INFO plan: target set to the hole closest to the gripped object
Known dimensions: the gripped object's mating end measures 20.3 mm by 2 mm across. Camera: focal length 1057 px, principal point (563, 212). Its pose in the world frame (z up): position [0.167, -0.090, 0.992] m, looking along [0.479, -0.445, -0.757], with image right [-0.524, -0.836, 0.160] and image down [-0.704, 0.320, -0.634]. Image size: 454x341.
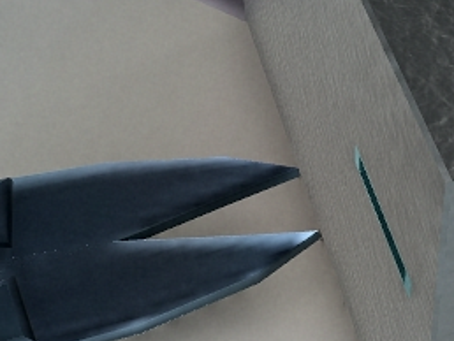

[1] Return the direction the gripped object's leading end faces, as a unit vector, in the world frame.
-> [-0.16, -0.99, 0.03]
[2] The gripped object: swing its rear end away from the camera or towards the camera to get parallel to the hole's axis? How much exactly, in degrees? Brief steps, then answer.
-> If it were straight, the gripped object would be seen about 82° from end-on
It's seen about 83° from end-on
Its rear end leans 83 - 82 = 1° away from the camera, so its leading end points towards the camera
Final answer: Towards, 1°
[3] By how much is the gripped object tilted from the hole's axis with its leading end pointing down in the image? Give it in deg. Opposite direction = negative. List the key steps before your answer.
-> Leading end at (309, 203)
30 mm back along its center line: (47, 261)
If it were straight, that would be at (45, 255)
The difference has a component of 6.0 px down in the image
At about 8.81 px/mm, that's 6.0 / 8.81 = 0.7 mm
Its rear end leans asin(0.7 / 30) = 1° that way, so its leading end points up in the image
Final answer: -1
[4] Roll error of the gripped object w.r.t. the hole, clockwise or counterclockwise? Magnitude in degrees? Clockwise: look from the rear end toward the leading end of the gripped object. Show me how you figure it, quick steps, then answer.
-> Across its leading end, its midline runs from (297, 167) to (321, 239)
Matched to the hole, that would run from (298, 171) to (321, 236)
So it's rolled about 7° clockwise
Final answer: Clockwise, 7°
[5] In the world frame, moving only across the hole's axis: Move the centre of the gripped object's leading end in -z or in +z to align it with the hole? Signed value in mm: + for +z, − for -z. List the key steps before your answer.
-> Move down in the image ≈ 3.8 mm, along [-0.77, 0.13, -0.62]
Move away from the camera ≈ 9.0 mm, along [0.61, -0.10, -0.78]
z: 3.8 × -0.62 + 9.0 × -0.78 = -9.4 mm
Final answer: -9.4
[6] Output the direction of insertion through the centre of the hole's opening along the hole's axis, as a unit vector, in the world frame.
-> [-0.16, -0.99, 0.00]
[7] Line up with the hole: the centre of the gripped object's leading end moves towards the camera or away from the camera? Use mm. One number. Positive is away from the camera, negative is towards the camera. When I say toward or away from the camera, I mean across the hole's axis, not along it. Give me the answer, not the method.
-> +9.0
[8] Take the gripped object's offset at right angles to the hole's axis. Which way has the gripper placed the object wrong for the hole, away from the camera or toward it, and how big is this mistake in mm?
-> Toward the camera, 9.0 mm.
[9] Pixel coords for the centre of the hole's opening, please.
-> (381, 218)
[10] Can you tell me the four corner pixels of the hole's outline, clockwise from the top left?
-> (359, 155), (405, 270), (405, 285), (359, 170)
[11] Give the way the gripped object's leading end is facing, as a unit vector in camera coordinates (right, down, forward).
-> [0.91, -0.23, 0.34]
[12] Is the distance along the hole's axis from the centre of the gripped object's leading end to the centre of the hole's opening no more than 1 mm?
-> No
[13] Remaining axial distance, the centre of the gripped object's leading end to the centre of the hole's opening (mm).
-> 10.2 mm
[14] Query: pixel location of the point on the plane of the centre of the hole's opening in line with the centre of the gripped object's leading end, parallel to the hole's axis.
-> (389, 187)
